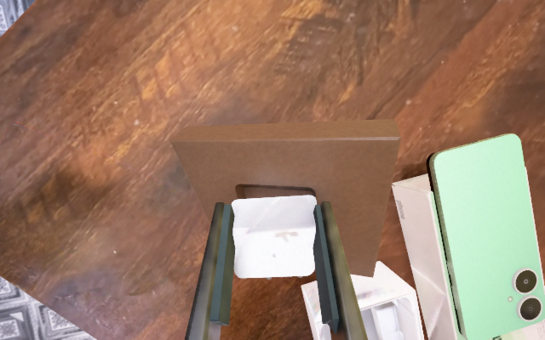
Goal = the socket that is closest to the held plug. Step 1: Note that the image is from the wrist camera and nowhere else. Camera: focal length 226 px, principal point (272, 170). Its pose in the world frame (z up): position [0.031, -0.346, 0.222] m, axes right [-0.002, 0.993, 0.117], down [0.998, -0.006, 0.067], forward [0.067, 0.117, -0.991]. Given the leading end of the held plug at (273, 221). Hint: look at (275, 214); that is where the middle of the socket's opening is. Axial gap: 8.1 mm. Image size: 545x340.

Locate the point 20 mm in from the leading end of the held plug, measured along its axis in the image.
(273, 253)
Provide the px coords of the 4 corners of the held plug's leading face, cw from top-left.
(227, 198), (314, 192), (312, 241), (241, 245)
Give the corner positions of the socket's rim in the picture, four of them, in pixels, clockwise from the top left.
(229, 183), (314, 187), (318, 242), (247, 233)
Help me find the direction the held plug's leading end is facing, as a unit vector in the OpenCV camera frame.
[0.01, -0.61, 0.79]
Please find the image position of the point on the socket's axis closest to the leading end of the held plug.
(272, 224)
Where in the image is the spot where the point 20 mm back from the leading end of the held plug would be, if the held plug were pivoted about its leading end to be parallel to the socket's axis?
(264, 252)
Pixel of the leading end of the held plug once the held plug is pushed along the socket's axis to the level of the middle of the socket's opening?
(277, 211)
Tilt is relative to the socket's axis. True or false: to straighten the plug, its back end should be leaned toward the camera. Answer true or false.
false
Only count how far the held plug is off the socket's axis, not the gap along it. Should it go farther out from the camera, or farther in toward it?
Farther out from the camera, 2.7 mm.
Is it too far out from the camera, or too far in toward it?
Too far in toward the camera, 2.7 mm.
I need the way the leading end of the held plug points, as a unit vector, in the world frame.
[-0.56, 0.10, -0.82]
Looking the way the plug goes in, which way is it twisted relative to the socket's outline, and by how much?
Clockwise, 4°
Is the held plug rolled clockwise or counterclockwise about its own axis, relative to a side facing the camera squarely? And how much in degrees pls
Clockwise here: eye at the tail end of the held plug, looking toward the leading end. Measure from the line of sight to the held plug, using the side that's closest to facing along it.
Counterclockwise, 5°
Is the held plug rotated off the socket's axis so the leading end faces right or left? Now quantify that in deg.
Left, 14°
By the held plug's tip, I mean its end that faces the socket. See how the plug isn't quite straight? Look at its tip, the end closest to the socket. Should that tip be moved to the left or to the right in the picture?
Right
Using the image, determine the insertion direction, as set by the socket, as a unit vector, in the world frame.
[-0.55, 0.34, -0.76]
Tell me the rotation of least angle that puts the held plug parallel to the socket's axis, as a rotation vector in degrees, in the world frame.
[12, 2, -8]
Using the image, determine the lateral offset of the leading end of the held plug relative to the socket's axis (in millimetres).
2.7 mm
